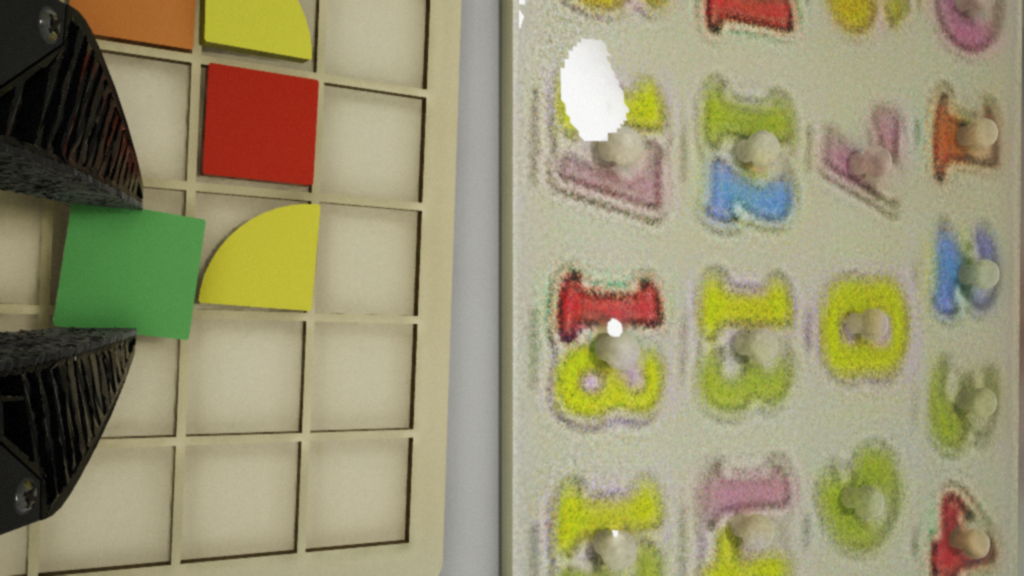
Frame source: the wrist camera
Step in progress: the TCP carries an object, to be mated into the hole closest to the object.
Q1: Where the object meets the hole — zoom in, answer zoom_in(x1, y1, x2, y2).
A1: zoom_in(10, 80, 310, 380)
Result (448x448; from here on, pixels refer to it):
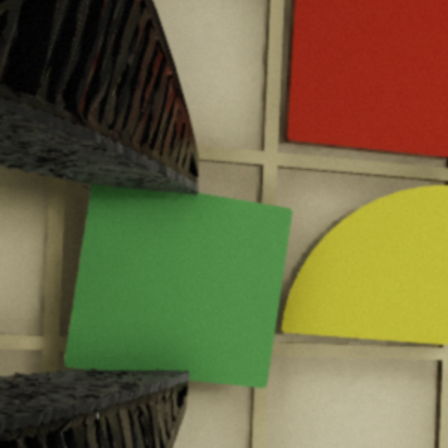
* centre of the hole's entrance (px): (164, 247)
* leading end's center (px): (179, 285)
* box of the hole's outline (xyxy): [57, 146, 264, 342]
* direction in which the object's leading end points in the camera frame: [-0.47, -0.01, 0.88]

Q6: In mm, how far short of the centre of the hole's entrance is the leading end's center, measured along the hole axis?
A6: Unclear when looking along the axis: probably 0 to 21 mm. A side view would help.
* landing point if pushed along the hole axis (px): (171, 285)

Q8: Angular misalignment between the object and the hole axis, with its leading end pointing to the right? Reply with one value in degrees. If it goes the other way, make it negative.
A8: -1

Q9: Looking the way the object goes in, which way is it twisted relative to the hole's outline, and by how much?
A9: Clockwise, 6°

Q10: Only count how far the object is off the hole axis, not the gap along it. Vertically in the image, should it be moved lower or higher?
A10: Higher

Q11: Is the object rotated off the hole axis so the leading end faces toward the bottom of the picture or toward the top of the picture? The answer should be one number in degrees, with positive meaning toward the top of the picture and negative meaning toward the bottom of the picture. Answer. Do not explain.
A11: 0

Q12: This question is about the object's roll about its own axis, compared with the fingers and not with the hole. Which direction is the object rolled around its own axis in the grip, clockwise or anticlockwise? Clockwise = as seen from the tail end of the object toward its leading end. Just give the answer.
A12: clockwise
